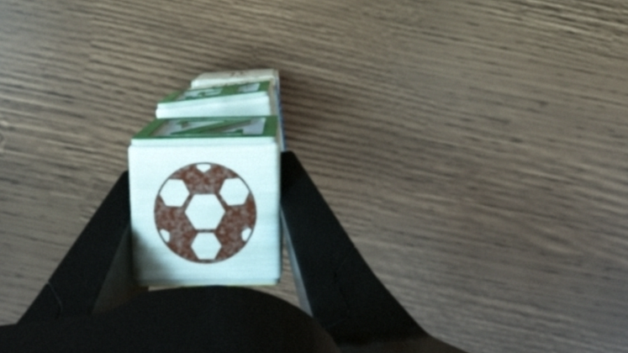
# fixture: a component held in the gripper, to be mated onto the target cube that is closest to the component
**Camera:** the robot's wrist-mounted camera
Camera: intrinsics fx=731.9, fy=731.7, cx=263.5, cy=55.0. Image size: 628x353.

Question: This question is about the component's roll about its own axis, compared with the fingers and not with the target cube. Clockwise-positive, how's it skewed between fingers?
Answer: +5.8°
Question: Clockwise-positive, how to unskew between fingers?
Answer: -5.8°
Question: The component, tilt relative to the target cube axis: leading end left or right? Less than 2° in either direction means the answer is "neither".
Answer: neither
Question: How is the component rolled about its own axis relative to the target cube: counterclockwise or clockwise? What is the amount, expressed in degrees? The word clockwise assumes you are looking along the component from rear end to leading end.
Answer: clockwise, 5.4°
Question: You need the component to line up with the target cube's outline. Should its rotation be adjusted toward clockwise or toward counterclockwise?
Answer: It should be adjusted toward counterclockwise.
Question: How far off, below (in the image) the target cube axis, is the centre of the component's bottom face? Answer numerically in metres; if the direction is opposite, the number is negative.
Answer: 0.0028
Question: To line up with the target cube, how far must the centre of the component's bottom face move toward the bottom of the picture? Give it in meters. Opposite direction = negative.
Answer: -0.0028
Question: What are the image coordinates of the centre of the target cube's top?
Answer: [219, 154]
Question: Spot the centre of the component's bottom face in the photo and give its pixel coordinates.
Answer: [219, 178]
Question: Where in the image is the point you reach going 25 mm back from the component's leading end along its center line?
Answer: [207, 206]
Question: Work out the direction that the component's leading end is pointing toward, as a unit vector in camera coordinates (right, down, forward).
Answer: [0.04, -0.06, 1.00]
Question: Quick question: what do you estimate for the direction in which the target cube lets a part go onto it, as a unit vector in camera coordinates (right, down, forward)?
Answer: [0.02, -0.06, 1.00]
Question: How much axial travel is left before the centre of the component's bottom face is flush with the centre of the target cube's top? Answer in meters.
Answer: Unclear when looking along the axis: about 0.0040 to 0.0230 m. A look from the side would help.
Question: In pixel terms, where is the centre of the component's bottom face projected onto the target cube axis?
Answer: [214, 166]
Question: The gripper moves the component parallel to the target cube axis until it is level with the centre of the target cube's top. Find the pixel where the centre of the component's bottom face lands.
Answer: [223, 165]
